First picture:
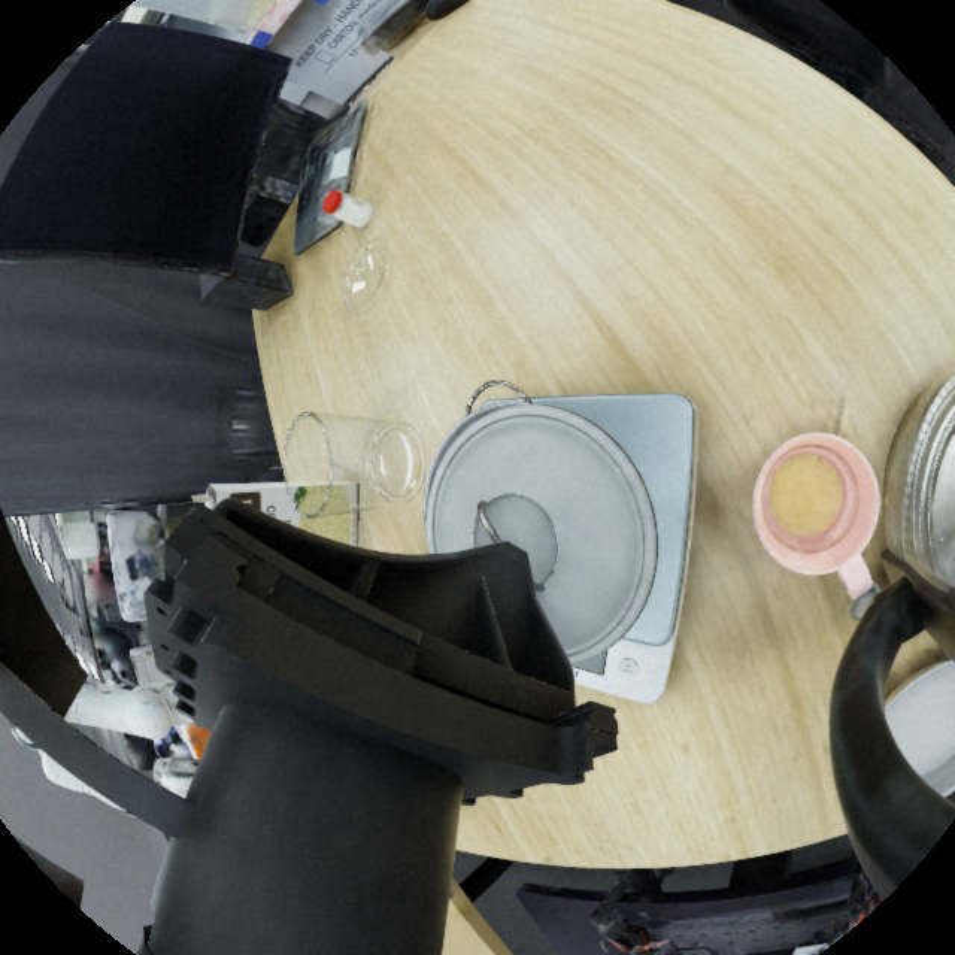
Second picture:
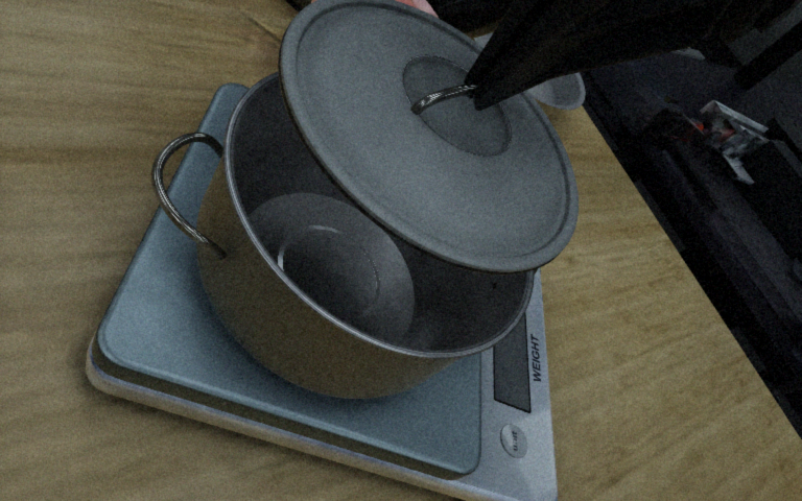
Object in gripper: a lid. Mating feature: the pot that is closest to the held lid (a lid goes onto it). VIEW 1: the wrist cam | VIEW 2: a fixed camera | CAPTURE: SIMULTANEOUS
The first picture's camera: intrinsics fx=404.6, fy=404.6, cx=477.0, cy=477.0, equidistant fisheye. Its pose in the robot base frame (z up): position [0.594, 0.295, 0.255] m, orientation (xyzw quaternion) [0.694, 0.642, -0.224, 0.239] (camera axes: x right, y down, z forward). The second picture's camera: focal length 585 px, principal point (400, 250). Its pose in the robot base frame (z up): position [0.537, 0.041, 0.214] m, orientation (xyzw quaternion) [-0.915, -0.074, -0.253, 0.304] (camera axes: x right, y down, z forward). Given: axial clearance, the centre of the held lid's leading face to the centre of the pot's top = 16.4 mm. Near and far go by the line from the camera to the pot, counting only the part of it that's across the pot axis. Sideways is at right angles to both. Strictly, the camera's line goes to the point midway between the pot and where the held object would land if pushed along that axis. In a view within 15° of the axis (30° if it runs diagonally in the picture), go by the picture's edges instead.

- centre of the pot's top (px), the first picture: (504, 518)
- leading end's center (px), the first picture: (526, 540)
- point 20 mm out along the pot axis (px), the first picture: (481, 524)
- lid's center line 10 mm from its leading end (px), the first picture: (514, 544)
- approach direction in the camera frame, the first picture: [0.62, -0.04, 0.79]
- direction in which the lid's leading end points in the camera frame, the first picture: [0.63, -0.04, 0.78]
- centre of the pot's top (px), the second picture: (398, 194)
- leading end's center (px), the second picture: (440, 127)
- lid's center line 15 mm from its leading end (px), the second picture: (464, 97)
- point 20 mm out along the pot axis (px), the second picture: (430, 158)
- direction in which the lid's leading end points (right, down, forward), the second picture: [-0.50, 0.51, 0.70]
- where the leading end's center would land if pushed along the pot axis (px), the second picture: (415, 156)
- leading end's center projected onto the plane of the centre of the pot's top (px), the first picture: (544, 534)
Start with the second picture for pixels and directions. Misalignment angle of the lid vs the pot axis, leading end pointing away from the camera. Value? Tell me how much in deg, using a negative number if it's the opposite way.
1
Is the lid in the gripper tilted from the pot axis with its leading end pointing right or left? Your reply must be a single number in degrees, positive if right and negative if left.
0
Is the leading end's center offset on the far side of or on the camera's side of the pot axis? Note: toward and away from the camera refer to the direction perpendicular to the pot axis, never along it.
far side
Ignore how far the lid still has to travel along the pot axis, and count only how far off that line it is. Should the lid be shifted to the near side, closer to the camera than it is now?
Yes
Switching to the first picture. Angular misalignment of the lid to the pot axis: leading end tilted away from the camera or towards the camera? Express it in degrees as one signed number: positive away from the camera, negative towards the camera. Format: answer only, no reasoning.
-1
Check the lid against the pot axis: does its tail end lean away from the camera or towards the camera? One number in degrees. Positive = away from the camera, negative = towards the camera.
1
